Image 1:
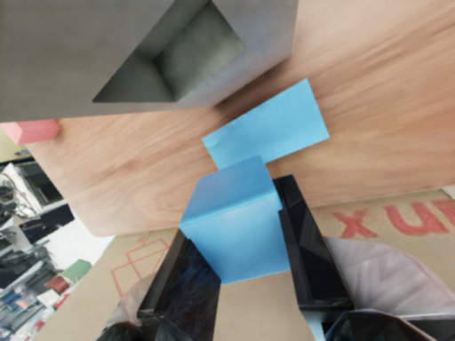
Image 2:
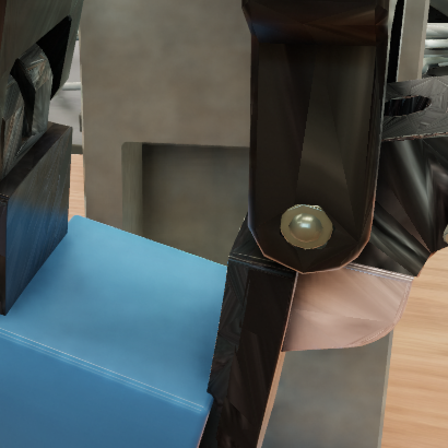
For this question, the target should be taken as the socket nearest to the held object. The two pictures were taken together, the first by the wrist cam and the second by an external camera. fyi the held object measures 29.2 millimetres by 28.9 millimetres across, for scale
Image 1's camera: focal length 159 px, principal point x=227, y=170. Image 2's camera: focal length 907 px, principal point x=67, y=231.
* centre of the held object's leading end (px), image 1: x=225, y=182
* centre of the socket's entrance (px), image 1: x=180, y=70
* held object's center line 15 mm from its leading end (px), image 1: x=242, y=214
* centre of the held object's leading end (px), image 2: x=147, y=318
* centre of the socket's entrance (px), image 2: x=211, y=233
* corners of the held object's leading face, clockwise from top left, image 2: x=74, y=210, x=262, y=276, x=214, y=419, x=49, y=354
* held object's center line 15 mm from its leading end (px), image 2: x=114, y=378
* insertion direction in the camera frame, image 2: [0.28, -0.37, 0.88]
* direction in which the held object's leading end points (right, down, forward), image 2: [0.38, -0.49, 0.79]
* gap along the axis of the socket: 35.8 mm
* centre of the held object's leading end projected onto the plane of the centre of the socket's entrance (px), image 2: x=186, y=232
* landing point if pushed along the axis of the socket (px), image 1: x=170, y=80

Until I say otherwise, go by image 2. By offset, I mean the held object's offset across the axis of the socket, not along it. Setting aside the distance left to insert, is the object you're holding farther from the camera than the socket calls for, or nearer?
Farther

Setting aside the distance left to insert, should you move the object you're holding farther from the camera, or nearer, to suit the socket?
Nearer

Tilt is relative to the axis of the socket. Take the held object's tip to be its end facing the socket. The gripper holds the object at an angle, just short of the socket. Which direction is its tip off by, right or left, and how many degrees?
Right, 3.0 degrees

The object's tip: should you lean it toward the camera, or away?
away

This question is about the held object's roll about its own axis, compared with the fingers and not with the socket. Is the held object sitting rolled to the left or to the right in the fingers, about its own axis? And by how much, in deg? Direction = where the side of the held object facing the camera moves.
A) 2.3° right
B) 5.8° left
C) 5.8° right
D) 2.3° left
C

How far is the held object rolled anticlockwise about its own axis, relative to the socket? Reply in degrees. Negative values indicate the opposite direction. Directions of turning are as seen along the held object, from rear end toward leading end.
-13.9

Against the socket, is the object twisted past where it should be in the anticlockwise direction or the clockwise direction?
clockwise
